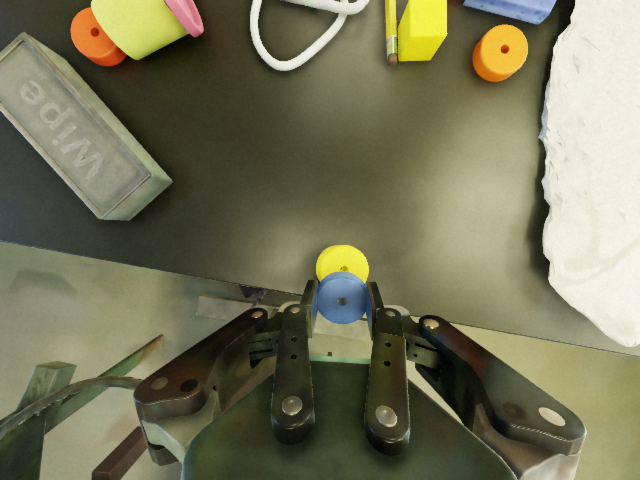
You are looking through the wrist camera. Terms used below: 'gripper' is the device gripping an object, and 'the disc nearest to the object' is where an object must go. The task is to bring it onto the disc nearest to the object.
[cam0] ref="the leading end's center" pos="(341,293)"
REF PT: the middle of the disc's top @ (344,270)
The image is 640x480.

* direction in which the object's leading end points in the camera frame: [0.09, -0.25, 0.96]
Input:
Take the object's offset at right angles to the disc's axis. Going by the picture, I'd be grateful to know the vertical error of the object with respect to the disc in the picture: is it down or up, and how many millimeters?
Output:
Down, 16.2 mm
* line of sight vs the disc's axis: 12 degrees
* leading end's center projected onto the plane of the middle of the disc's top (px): (341,292)
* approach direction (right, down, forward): [-0.01, -0.05, 1.00]
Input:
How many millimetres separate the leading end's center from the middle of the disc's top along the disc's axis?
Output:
Hard to tell when looking along the axis: about 0 to 19 mm. A side view would settle it.
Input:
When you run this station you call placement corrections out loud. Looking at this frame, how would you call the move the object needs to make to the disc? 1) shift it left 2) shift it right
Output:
2
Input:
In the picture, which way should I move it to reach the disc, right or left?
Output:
right
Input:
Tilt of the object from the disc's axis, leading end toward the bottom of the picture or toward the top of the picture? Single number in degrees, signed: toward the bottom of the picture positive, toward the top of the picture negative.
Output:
-12
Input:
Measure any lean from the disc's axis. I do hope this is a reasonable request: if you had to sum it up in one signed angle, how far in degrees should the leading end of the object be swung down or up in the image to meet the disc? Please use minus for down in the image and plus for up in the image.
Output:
-12°
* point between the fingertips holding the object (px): (342,292)
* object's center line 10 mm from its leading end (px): (341,300)
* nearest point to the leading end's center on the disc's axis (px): (345,271)
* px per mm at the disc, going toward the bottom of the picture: 1.4
